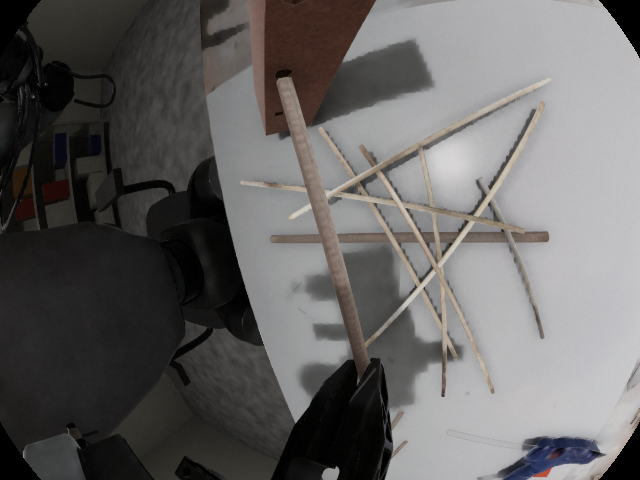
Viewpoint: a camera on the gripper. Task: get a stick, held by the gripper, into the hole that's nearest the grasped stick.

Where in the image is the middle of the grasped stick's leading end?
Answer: (284, 81)

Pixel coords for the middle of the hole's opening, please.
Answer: (283, 74)

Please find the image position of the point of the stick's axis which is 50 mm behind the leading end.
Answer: (317, 197)

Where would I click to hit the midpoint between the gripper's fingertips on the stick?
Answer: (367, 361)

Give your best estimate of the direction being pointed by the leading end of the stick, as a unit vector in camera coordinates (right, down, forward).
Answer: [-0.27, -0.95, -0.14]

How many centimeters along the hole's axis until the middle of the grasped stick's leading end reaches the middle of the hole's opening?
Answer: 0.52 cm

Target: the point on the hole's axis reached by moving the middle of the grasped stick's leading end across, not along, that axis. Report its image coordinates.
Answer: (286, 83)

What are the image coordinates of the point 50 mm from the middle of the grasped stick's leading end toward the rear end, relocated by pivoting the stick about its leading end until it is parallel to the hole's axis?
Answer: (316, 197)

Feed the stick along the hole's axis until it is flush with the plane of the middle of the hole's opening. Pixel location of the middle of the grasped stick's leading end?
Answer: (281, 71)

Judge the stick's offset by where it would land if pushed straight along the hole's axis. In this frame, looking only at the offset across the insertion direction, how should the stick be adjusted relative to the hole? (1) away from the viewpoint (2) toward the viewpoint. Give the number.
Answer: 1

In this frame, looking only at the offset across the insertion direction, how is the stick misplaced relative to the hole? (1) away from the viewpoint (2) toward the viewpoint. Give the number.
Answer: 2
